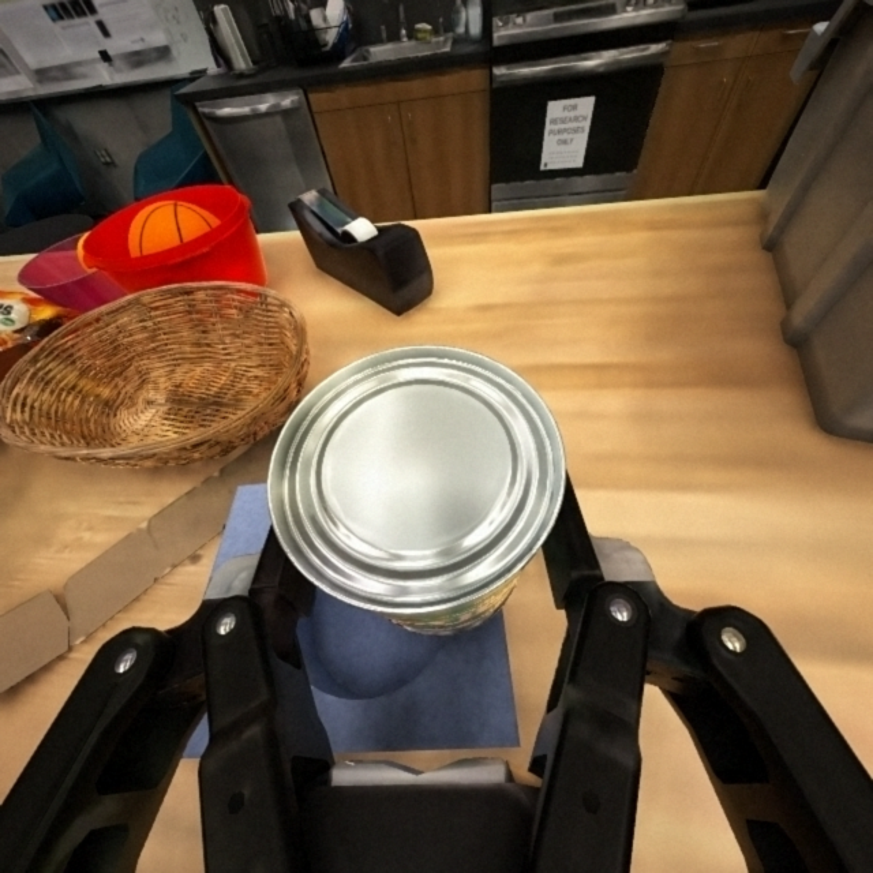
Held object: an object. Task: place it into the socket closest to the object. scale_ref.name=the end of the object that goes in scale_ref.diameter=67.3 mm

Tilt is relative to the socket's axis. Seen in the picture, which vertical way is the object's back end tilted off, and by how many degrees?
Down, 3°
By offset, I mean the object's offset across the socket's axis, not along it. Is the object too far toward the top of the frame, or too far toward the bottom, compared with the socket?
Too far toward the top
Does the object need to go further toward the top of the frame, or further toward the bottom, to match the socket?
Further toward the bottom
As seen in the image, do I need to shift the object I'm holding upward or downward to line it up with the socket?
downward
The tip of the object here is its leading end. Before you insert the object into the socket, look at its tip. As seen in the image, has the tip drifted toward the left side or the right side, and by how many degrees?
The left side, 2 degrees
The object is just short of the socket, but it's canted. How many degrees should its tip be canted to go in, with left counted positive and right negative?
-2°
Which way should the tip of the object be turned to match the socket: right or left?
Right
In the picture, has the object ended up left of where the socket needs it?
No
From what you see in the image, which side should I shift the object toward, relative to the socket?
The left
